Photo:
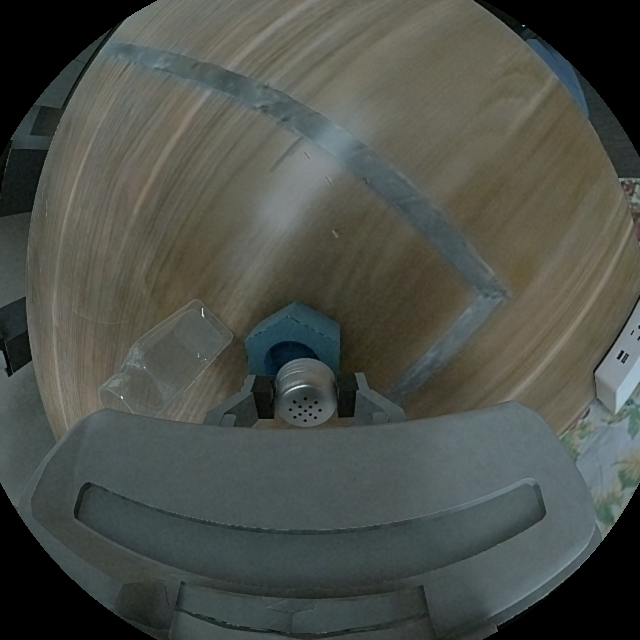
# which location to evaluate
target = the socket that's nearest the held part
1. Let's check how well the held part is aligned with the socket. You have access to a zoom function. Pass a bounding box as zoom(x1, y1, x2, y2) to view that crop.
zoom(220, 290, 380, 450)
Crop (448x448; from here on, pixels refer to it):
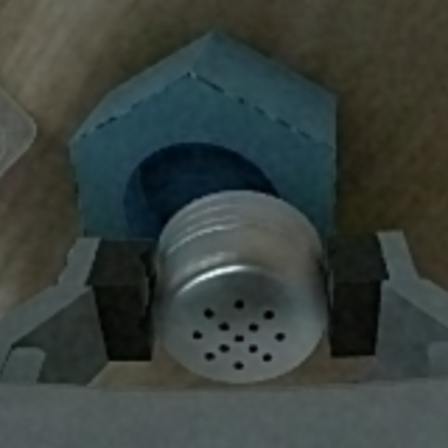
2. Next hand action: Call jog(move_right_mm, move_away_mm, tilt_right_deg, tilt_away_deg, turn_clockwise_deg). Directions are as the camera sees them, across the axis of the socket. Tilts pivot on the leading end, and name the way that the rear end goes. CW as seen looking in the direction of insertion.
jog(-9.9, -1.6, -6, 2, 0)
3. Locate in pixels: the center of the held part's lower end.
[239, 262]
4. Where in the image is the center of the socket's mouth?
[201, 214]
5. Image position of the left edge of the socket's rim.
[124, 192]
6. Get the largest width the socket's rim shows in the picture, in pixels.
162 px
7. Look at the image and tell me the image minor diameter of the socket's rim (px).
133 px
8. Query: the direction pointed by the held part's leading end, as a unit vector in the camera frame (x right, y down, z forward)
[-0.04, -0.36, 0.93]
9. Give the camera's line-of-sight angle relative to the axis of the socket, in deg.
34 deg
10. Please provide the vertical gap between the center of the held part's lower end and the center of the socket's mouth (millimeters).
10 mm
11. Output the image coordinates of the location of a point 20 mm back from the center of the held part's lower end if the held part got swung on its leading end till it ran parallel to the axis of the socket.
[225, 329]
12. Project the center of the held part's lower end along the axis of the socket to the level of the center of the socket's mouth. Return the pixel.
[246, 233]
